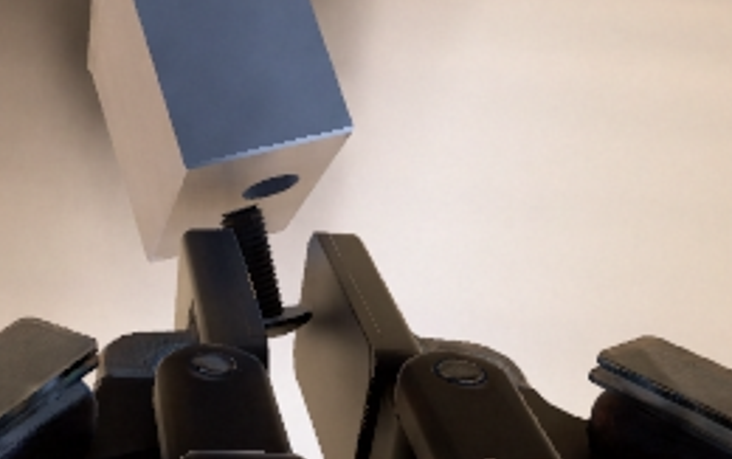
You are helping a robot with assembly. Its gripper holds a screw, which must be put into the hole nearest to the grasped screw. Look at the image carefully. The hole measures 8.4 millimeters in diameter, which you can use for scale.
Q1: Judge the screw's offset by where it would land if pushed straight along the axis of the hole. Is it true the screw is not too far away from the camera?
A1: Yes
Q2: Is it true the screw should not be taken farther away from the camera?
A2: No
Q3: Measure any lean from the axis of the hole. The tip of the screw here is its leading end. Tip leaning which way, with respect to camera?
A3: Toward the camera.
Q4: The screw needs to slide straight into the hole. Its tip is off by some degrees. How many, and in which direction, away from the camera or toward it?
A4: 18 degrees, toward the camera.
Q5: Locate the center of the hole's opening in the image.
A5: (270, 187)
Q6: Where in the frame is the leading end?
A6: (239, 208)
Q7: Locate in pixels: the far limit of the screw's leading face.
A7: (240, 207)
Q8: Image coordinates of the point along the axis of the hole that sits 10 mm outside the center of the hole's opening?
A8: (291, 252)
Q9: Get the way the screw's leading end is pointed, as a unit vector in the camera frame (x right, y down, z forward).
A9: [-0.23, -0.97, -0.10]
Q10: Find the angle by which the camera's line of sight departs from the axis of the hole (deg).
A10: 73°
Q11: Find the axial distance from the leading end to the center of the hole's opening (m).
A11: 0.0031 m
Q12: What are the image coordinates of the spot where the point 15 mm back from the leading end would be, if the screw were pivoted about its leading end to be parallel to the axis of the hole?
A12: (271, 310)
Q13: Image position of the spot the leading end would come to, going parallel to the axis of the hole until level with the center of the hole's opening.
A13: (233, 187)
